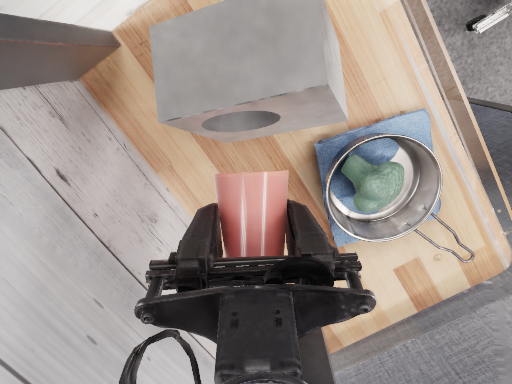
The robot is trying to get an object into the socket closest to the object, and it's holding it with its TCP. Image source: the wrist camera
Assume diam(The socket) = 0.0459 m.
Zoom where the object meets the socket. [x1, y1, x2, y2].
[130, 50, 380, 300]
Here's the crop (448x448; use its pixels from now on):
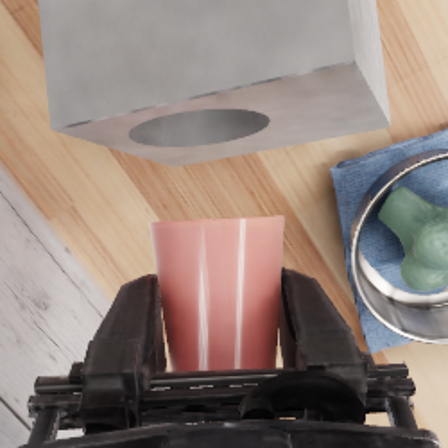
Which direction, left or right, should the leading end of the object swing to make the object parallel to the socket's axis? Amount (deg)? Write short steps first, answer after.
Leading end at (216,218)
30 mm back along its center line: (221,312)
If it were straight, that would be at (227,313)
The difference has a component of 5.7 px left
At about 3.15 px/mm, that's 5.7 / 3.15 = 1.8 mm
Its rear end leans asin(1.8 / 30) = 3° that way, so its leading end points right
=> Left, 3°
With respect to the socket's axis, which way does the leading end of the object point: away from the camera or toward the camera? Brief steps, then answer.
If it were straight, the object would be seen about 84° from end-on
It's seen about 90° from end-on
Its rear end leans 90 - 84 = 6° away from the camera, so its leading end points toward the camera
=> Toward
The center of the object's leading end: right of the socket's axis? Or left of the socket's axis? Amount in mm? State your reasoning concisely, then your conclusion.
Leading end at (216,218), socket at (199,129)
Gap along the axis ≈ 29.7 mm
Pushed straight in, it lands at (206,126)
Its miss has a component of 7.7 px right
Scale that way ≈ 3.11 px/mm
Offset = 7.7 / 3.11 = 2.5 mm
=> Right, 2.5 mm
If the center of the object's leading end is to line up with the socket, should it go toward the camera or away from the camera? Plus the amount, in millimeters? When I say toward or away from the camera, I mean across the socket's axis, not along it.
Unclear from this view: probably between 4.0 mm toward and 7.0 mm away. A closer look or another angle would help.
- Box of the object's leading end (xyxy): [149, 215, 284, 222]
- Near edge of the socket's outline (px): (196,110)
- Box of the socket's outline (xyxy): [128, 108, 270, 147]
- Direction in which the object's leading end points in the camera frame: [-0.05, -1.00, -0.05]
